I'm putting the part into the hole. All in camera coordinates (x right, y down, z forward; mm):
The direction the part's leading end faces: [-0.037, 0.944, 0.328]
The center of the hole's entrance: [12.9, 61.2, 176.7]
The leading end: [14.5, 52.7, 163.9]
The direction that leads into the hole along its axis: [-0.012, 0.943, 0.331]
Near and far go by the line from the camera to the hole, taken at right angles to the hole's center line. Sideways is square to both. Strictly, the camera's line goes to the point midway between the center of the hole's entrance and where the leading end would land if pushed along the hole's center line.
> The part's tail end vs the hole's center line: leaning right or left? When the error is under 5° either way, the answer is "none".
none

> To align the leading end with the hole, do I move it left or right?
left

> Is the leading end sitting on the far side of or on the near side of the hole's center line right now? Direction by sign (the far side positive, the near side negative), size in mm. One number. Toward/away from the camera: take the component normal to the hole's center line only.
-9.1

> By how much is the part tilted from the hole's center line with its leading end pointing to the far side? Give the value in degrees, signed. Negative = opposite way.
0
